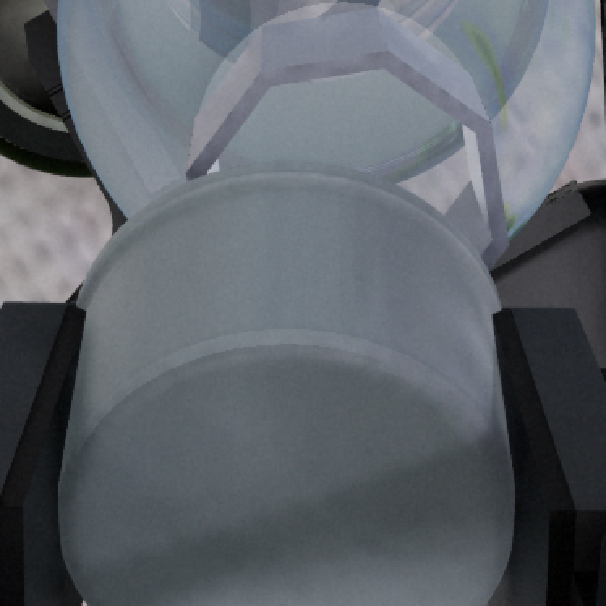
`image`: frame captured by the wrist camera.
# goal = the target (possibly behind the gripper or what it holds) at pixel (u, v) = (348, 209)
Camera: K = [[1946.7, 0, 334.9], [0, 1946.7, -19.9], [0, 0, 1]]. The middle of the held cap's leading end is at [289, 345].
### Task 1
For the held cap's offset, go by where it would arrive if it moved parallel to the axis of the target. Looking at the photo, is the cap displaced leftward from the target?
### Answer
Yes
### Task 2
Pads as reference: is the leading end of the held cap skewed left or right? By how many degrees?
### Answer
0°
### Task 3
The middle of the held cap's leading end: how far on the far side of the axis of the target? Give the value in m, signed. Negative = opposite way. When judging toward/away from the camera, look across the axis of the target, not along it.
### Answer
0.0085
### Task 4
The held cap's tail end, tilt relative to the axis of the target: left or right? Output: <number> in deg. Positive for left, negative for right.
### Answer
1
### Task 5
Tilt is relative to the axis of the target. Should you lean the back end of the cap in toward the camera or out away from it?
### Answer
toward
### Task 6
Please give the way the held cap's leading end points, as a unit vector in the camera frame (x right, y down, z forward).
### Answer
[-0.01, -0.43, 0.90]
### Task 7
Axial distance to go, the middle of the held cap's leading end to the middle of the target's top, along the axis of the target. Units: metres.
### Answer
0.0075 m
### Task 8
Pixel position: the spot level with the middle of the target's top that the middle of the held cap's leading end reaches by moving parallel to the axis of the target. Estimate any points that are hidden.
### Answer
[288, 311]
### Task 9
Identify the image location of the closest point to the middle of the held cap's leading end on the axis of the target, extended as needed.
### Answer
[351, 239]
